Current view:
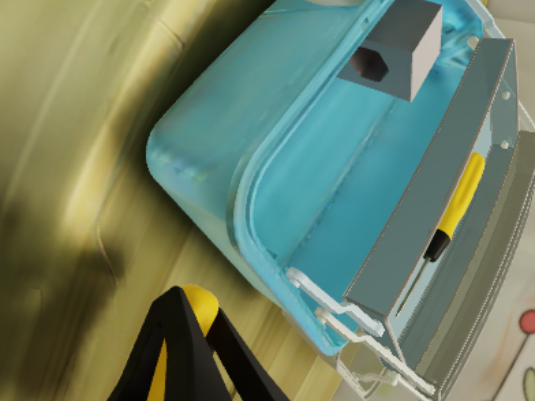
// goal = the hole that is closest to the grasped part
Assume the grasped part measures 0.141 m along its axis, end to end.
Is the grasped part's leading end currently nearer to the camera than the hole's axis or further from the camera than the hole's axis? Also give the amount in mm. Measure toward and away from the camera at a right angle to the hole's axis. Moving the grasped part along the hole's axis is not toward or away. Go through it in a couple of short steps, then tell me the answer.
Leading end at [204, 288], hole at [368, 64]
Gap along the axis ≈ 138.7 mm
Pushed straight in, it lands at [374, 53]
Its miss has a component of 12.1 px nearer to the camera
Scale that way ≈ 1.3 px/mm
Offset = 12.1 / 1.3 = 9.3 mm
So: nearer, 9.3 mm
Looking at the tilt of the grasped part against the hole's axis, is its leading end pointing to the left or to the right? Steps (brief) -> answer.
Leading end at [204, 288]
30 mm back along its center line: [167, 359]
If it were straight, that would be at [156, 353]
The difference has a component of 11.7 px to the right
At about 2.7 px/mm, that's 11.7 / 2.7 = 4.3 mm
Its back end leans asin(4.3 / 30) = 8° that way, so its leading end points to the left
So: left
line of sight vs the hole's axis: 47 deg
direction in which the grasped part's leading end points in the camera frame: [0.46, -0.88, 0.13]
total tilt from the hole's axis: 9 deg
